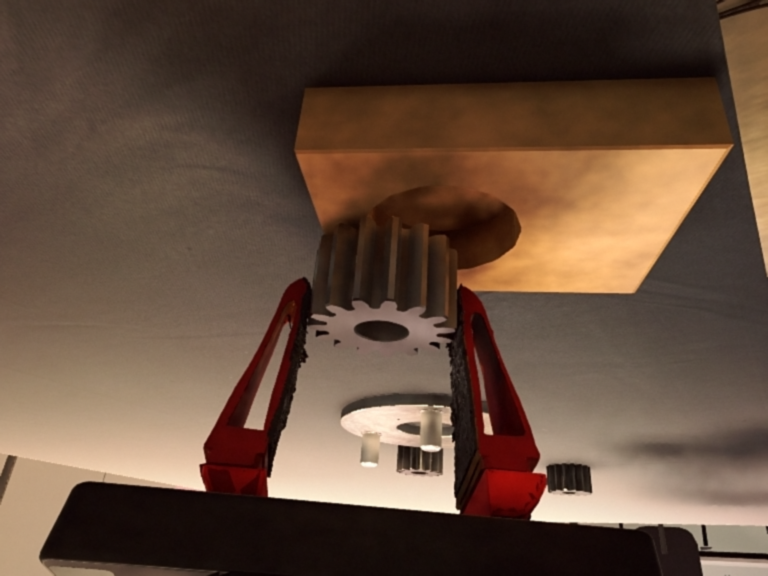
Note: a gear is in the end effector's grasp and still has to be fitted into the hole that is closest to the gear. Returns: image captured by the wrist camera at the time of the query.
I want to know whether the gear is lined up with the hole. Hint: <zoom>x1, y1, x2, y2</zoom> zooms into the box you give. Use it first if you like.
<zoom>90, 10, 560, 480</zoom>
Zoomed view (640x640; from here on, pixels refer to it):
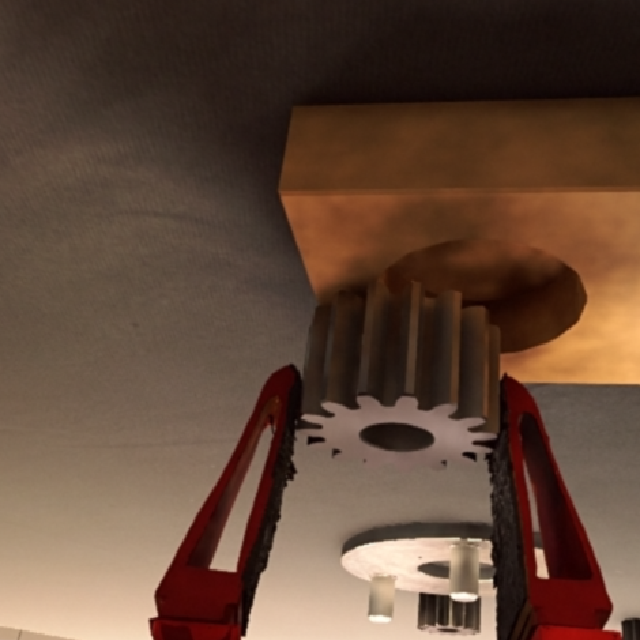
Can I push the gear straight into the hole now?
Not yet. Shift the gear 16 mm right and 12 mm towards the camera. Then slide it straight in.
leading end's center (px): (404, 332)
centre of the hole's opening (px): (478, 304)
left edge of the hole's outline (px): (372, 299)
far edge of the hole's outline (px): (471, 355)
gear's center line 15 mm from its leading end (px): (400, 393)
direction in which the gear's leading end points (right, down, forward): [0.06, -0.89, 0.45]
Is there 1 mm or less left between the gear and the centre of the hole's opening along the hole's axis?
yes
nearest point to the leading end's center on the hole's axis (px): (478, 306)
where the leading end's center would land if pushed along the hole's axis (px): (404, 330)
